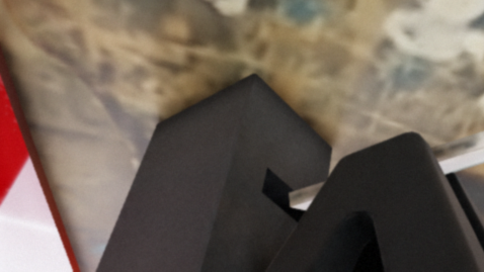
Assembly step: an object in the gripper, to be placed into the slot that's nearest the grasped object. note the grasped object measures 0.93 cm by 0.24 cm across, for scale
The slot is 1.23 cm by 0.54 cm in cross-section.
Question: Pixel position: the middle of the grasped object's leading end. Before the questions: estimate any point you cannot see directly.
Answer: (306,204)
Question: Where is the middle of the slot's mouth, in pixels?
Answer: (287,199)
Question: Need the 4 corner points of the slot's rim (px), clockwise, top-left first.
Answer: (267,167), (310,205), (307,230), (261,192)
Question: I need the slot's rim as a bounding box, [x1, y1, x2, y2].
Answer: [261, 167, 310, 230]
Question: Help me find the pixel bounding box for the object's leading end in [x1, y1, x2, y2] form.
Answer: [288, 192, 324, 215]
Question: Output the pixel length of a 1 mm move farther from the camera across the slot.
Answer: 3.4
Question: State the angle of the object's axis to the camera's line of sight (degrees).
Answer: 55°
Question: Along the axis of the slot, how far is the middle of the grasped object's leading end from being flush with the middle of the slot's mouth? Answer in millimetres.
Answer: 4.3 mm
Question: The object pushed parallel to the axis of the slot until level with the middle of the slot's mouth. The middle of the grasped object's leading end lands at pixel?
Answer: (287,211)
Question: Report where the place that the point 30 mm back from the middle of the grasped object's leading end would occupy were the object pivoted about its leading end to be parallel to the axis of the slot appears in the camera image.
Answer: (467,144)
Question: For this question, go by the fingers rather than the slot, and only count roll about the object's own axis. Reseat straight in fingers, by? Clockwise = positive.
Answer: +24°
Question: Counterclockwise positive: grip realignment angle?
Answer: -24°
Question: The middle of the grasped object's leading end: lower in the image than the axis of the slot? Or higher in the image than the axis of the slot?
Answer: lower
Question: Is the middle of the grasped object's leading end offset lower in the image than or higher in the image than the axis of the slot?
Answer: lower
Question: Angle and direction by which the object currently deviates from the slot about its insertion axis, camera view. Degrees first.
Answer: 25° counterclockwise
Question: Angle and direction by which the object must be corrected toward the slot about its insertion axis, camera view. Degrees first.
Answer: 25° clockwise
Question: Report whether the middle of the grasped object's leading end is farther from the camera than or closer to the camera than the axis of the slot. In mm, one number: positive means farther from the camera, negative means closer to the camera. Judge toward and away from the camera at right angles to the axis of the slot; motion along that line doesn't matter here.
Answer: -1.3
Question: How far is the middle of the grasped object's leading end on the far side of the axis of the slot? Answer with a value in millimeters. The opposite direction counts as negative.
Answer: -1.3
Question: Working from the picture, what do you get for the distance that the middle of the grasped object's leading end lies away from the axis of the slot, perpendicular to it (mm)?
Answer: 2.4 mm
